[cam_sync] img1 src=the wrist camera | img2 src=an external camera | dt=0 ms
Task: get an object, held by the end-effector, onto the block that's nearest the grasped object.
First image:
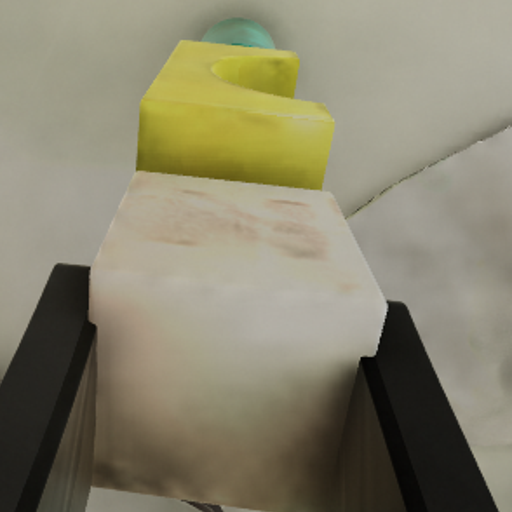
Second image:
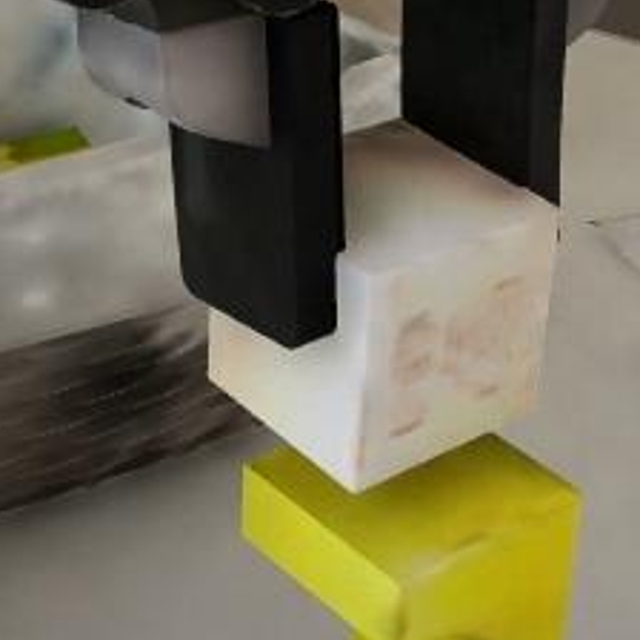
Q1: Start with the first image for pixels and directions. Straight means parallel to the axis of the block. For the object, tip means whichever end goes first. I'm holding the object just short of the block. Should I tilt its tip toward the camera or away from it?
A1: Toward the camera.

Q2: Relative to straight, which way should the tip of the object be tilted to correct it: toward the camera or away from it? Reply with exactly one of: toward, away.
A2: toward

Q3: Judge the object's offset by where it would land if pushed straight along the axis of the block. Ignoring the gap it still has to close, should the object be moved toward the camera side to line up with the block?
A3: Yes

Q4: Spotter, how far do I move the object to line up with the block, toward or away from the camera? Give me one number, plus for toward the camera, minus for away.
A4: +8.0 mm
